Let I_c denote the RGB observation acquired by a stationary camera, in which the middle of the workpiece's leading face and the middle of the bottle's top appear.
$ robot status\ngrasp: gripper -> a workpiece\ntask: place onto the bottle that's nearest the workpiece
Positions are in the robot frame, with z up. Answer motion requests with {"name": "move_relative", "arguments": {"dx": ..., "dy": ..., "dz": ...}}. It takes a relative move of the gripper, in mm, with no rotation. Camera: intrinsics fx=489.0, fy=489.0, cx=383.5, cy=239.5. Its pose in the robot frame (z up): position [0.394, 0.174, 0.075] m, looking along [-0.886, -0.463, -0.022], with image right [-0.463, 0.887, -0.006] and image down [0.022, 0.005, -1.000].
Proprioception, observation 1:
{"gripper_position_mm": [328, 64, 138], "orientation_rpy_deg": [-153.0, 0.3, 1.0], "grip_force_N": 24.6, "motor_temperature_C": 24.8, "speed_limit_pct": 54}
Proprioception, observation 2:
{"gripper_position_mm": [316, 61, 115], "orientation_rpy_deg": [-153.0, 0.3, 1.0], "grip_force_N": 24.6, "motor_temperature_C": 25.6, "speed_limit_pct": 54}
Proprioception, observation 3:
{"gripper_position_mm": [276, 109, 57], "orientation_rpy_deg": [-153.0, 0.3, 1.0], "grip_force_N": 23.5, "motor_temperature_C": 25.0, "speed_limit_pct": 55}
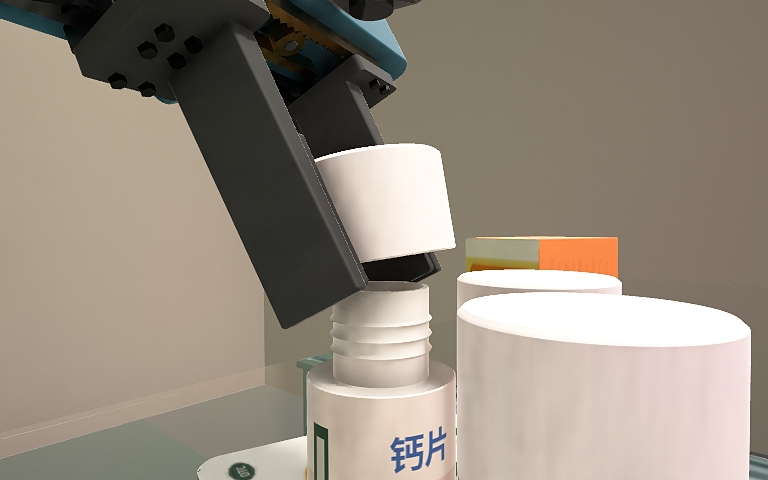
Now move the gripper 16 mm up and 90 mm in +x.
{"name": "move_relative", "arguments": {"dx": 90, "dy": 0, "dz": 16}}

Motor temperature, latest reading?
25.0 C

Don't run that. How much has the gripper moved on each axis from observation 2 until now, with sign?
[-40, 48, -58]
